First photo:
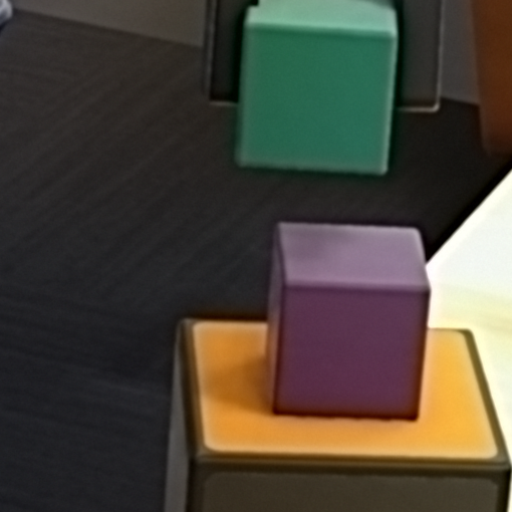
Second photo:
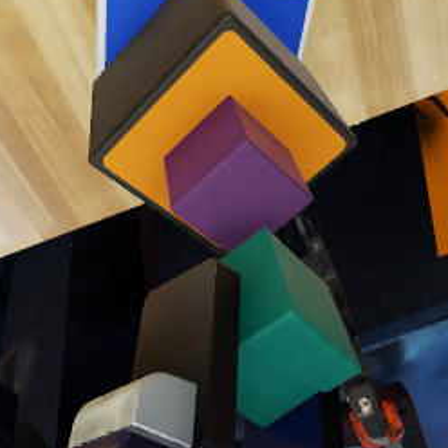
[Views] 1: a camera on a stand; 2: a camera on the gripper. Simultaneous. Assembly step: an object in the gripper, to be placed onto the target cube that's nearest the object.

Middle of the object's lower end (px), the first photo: [310, 145]
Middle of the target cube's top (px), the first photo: [352, 253]
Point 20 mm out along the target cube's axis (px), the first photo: [362, 145]
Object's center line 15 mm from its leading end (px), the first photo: [317, 62]
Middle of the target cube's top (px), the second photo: [243, 205]
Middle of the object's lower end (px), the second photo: [253, 287]
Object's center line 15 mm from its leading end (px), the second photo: [266, 337]
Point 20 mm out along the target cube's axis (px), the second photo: [260, 259]
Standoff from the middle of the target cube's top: 16.3 mm
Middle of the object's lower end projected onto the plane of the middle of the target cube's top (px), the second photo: [241, 242]
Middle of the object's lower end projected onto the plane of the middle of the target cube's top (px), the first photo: [303, 232]
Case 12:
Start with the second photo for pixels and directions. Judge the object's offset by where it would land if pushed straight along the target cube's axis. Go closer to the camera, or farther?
Closer.
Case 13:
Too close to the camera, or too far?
Too far.
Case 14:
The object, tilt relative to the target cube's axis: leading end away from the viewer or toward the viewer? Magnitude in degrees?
1° toward
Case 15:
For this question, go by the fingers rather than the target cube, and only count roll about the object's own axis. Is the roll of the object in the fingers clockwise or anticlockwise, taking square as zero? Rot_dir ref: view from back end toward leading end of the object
Clockwise
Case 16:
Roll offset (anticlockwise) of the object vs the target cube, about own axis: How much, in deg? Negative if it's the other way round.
-4
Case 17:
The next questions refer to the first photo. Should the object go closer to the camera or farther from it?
Closer
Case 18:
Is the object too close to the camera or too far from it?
Too far
